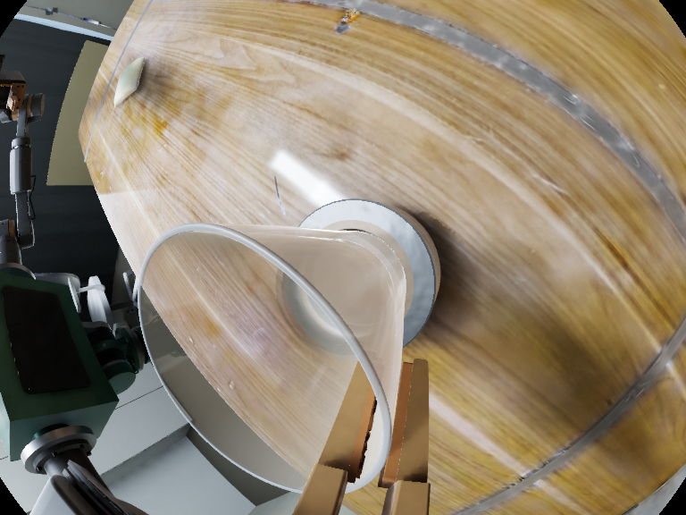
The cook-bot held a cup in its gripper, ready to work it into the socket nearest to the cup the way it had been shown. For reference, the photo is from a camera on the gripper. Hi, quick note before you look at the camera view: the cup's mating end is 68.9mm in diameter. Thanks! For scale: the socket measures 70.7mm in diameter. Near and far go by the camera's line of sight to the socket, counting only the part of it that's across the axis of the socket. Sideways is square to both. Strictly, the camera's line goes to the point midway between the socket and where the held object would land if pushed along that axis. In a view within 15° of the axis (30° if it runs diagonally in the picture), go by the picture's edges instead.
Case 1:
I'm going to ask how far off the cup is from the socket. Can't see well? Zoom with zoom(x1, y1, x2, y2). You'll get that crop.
zoom(130, 110, 510, 490)
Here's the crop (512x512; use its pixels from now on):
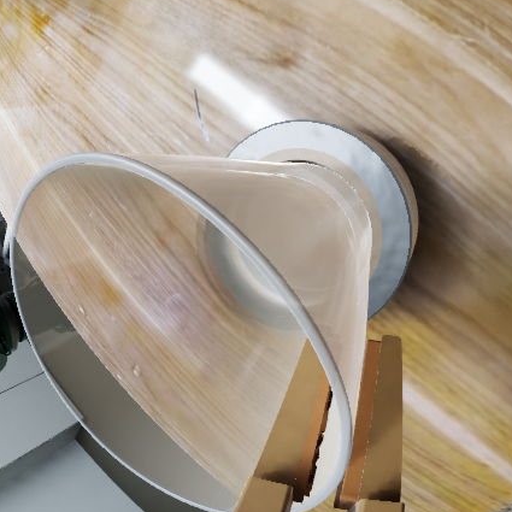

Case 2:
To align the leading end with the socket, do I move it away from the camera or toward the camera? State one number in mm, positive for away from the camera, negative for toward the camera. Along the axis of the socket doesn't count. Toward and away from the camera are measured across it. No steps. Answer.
11

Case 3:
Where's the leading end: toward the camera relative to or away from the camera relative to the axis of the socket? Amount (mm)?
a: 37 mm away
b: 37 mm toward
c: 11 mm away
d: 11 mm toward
d

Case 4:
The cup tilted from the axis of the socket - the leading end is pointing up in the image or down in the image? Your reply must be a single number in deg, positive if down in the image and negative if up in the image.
-5.6

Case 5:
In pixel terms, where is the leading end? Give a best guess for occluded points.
[304, 230]

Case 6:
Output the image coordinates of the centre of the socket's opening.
[297, 233]

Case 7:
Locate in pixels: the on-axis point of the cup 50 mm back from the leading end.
[250, 277]

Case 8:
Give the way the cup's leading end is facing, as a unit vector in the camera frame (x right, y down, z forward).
[0.38, -0.22, 0.90]

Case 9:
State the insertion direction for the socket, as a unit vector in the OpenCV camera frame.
[0.40, -0.12, 0.91]

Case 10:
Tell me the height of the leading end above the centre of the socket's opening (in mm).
16 mm

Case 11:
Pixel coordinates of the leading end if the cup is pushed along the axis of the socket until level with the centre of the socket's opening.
[316, 224]

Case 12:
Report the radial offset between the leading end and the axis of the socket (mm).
11 mm
